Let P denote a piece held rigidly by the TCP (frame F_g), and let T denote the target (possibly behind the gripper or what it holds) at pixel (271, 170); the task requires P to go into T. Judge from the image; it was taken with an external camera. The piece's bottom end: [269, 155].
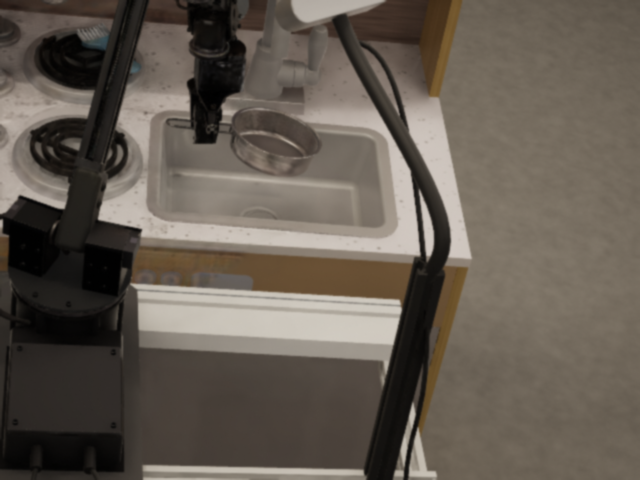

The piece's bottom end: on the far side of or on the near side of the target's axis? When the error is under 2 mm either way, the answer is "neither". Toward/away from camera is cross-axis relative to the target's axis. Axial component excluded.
Near side
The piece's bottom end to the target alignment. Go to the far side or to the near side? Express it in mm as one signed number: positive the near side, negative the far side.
-7
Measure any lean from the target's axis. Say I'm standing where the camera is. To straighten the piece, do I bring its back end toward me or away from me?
Toward
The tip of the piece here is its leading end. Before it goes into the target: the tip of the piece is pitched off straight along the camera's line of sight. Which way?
Toward the lens
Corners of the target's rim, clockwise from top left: [162, 115], [375, 134], [387, 228], [158, 210]
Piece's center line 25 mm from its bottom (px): [275, 135]
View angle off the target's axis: 52 degrees
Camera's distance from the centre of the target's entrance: 173.6 cm
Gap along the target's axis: 25 mm
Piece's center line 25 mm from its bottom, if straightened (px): [272, 136]
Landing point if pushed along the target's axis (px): [266, 174]
